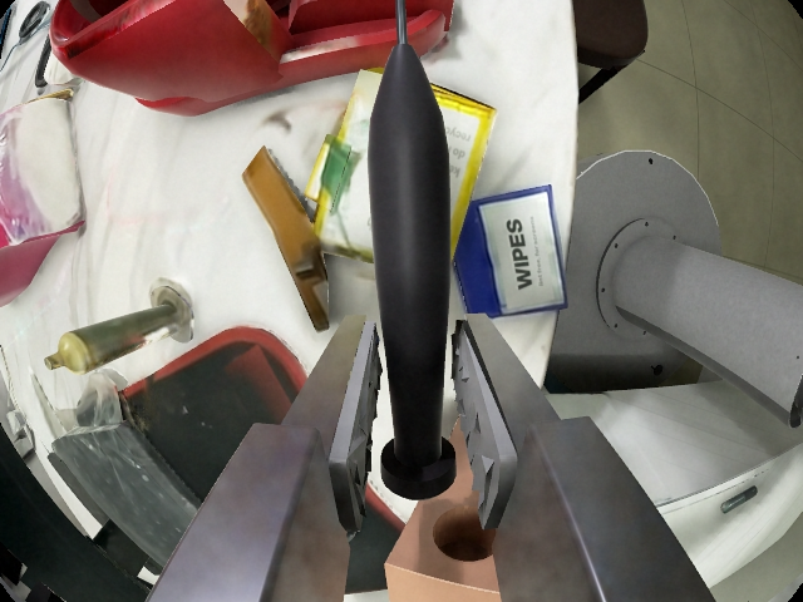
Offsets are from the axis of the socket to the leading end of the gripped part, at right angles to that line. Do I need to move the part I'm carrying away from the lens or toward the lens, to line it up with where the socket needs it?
I need to move it away from the lens.
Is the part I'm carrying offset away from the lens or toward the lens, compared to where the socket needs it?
It's offset toward the lens.
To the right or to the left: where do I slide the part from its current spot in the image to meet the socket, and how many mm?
To the right, 16 mm
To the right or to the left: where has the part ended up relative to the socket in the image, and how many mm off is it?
To the left, 16 mm
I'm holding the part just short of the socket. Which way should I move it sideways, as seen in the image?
Right.
